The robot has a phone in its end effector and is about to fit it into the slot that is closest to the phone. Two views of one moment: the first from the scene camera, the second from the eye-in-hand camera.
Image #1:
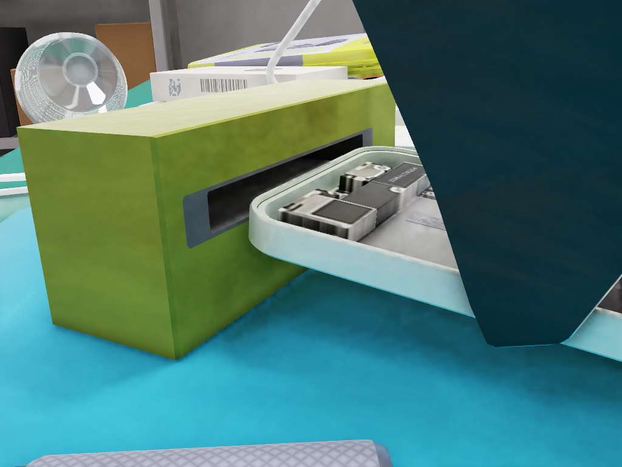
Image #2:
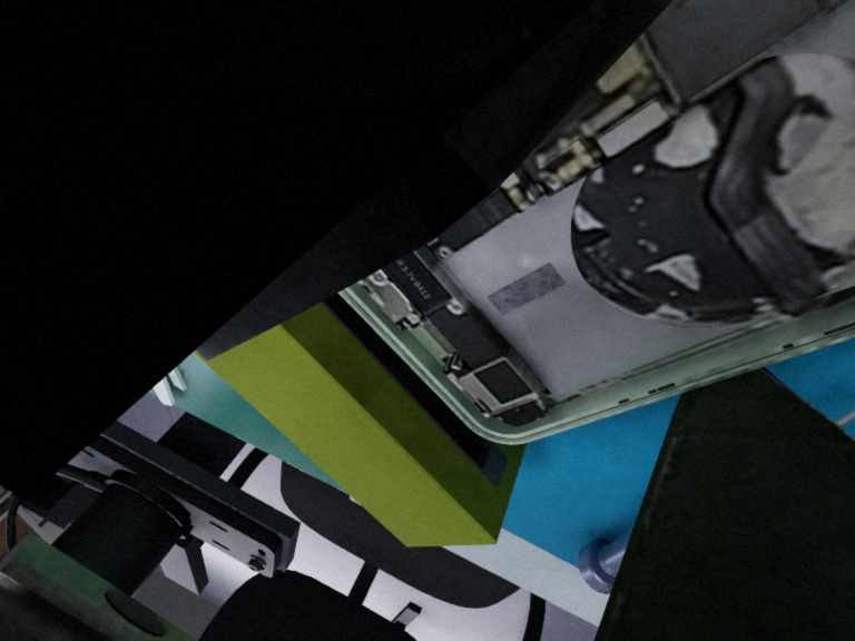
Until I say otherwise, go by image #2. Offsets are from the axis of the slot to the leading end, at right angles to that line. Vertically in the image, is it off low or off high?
High
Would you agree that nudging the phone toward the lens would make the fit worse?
No
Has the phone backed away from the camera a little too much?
Yes
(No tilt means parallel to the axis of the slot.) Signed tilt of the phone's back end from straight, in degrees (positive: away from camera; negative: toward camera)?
+6°
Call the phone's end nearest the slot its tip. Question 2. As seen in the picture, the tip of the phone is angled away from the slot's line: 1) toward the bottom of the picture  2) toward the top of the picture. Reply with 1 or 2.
1
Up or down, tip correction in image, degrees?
Up 4°
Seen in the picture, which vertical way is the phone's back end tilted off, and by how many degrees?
Up, 4°
